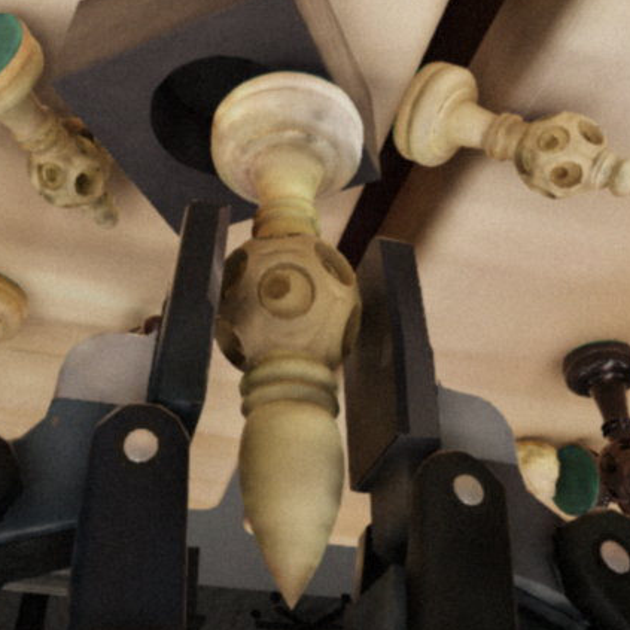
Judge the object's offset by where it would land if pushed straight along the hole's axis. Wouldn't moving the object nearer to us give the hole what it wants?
No

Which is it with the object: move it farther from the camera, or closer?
Move it farther from the camera, 3.3 mm.

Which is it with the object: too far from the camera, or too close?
Too close to the camera, 3.3 mm.

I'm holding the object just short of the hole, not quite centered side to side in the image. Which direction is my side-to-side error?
Rightward.
